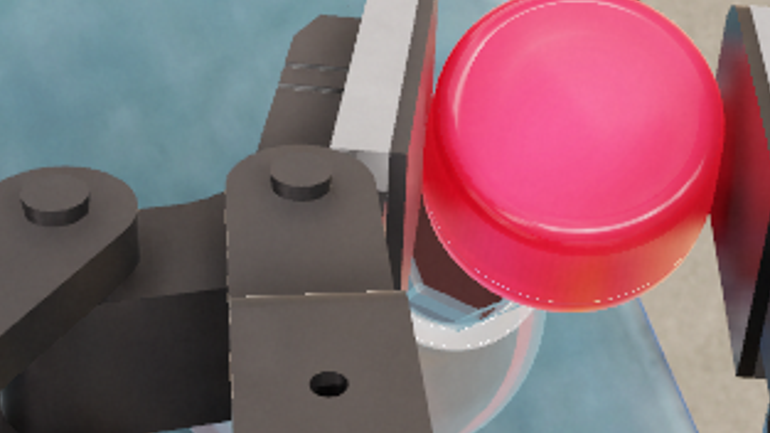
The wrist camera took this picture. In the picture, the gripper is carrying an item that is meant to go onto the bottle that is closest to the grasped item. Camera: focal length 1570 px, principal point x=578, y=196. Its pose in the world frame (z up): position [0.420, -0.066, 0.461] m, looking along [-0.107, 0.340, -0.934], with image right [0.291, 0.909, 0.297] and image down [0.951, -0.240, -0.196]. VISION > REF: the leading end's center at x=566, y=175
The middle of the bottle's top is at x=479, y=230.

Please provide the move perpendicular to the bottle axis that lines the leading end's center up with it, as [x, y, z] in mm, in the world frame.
[-3.4, 6.7, 0.0]
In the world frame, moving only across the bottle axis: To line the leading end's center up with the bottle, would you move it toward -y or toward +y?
+y
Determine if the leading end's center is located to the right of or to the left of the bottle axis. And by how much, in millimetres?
5 mm left
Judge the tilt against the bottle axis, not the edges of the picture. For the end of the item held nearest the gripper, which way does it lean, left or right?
left
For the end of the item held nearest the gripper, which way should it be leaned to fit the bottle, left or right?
right
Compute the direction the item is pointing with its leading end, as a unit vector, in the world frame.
[0.23, 0.14, -0.96]
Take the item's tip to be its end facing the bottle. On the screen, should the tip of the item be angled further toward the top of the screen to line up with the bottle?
Yes
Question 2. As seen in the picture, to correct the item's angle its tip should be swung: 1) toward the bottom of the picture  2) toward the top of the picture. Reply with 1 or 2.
2
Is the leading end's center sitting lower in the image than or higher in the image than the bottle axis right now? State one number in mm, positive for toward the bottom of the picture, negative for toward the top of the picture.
5
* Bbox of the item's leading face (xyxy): [421, 46, 709, 313]
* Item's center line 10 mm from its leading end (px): x=574, y=138
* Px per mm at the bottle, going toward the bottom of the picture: 6.6
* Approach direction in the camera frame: [-0.30, 0.20, 0.93]
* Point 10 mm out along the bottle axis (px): x=496, y=218
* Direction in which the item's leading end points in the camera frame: [-0.09, 0.37, 0.92]
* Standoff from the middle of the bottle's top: 62 mm
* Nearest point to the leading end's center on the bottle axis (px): x=612, y=132
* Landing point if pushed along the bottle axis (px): x=443, y=263
